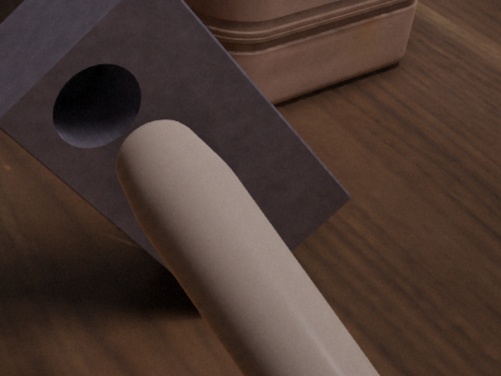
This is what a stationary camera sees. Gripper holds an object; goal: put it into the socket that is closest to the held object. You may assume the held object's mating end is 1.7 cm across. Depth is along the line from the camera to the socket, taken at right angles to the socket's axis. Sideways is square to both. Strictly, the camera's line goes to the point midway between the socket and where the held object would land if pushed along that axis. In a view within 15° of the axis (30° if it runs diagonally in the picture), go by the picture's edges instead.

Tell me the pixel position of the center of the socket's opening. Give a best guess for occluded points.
(97, 107)

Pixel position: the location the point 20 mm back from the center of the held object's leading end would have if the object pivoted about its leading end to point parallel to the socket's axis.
(203, 211)

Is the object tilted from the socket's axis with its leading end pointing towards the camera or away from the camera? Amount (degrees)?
6° towards

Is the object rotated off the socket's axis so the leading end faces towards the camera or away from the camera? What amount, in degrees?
6° towards

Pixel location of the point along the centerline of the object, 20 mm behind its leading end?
(202, 223)

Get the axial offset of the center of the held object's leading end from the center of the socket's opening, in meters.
0.0226

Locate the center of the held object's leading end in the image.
(148, 146)

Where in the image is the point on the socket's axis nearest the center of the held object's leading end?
(146, 167)

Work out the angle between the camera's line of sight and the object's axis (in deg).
47

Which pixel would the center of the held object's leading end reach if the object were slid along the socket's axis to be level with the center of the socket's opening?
(98, 86)

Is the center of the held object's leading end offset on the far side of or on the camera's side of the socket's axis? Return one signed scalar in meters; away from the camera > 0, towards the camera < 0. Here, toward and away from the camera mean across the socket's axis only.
-0.0035

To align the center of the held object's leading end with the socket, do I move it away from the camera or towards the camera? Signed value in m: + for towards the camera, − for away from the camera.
-0.0035

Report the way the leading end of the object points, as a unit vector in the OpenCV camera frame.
[-0.33, -0.60, 0.73]

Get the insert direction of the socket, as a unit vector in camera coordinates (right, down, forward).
[-0.32, -0.51, 0.80]
